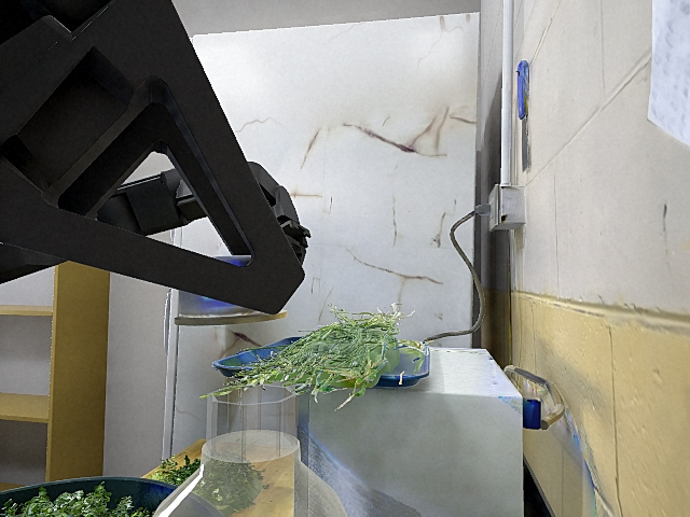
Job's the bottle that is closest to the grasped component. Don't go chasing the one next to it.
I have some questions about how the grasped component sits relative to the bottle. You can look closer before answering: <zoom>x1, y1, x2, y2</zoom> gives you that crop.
<zoom>130, 200, 350, 420</zoom>
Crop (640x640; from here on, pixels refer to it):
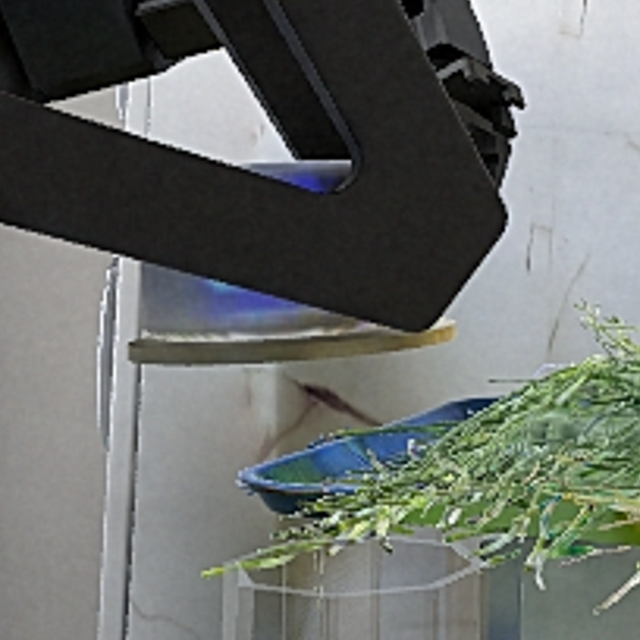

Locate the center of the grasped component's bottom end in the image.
(296, 346)

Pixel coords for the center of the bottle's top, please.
(356, 563)

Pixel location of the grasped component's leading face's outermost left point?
(128, 357)

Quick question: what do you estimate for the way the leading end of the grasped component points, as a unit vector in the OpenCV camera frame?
[0.05, 1.00, -0.03]

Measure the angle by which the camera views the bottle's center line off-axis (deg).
77

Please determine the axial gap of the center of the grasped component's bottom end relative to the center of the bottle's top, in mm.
20.5

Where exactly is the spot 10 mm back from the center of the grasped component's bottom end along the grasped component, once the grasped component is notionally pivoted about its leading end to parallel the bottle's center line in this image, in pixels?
(298, 248)

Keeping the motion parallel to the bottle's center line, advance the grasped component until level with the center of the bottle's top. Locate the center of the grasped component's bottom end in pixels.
(291, 548)

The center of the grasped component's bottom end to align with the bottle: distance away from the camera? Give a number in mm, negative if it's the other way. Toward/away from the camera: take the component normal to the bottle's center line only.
-7.6

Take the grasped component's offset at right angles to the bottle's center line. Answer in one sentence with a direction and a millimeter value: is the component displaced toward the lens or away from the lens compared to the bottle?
It is displaced 7.6 mm away from the lens.

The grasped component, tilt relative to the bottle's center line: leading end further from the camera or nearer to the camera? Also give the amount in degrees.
0 degrees

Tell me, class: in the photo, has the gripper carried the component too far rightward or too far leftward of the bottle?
It has carried it too far leftward.

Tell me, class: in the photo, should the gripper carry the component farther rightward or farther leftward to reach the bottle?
It should carry it farther rightward.

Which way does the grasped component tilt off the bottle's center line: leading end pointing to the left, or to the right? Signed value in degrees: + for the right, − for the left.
4

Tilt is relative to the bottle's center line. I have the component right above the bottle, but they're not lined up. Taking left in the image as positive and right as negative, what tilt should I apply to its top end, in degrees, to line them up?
-4°
